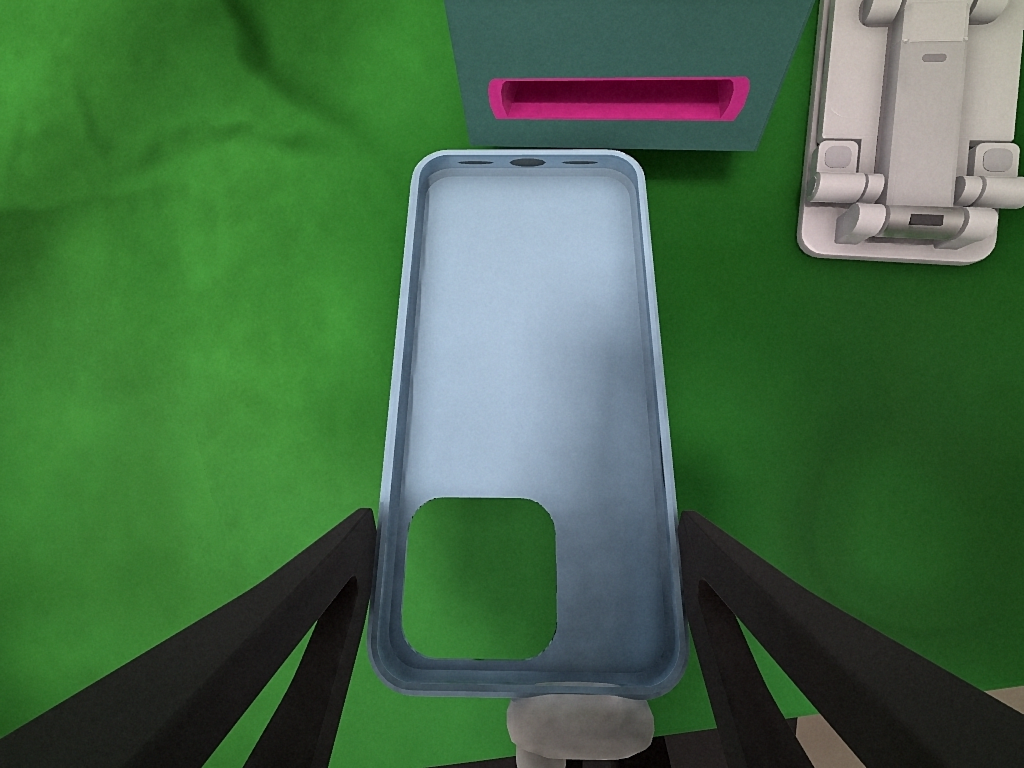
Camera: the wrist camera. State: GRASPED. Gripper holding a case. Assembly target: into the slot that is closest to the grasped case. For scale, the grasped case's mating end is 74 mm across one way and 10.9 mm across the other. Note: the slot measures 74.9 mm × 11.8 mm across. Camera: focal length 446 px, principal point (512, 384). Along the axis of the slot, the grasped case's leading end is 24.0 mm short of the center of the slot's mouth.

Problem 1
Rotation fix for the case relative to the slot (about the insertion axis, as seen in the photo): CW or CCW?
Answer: CCW
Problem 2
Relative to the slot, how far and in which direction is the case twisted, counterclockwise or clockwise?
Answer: It's twisted 6.0° clockwise.
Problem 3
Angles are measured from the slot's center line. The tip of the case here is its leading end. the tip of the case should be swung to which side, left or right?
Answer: right
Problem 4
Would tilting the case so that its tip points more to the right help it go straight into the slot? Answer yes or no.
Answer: yes
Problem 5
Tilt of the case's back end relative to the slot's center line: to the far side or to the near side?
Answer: far side
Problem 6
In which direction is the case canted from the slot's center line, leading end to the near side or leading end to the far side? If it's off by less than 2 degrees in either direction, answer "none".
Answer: near side
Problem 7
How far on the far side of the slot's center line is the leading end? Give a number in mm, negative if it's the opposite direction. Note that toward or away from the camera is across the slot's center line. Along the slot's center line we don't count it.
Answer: 10
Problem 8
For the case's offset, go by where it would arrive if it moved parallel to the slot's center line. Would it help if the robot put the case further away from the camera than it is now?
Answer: No
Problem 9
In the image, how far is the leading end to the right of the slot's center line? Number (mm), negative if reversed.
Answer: -23
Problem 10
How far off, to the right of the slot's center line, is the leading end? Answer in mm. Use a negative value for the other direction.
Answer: -23
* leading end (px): (527, 158)
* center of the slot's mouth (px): (611, 99)
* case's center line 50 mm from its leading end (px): (527, 294)
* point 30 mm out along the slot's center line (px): (603, 153)
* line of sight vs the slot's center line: 27.3 degrees
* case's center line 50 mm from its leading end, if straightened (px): (496, 269)
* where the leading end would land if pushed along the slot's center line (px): (538, 117)
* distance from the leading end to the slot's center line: 26 mm
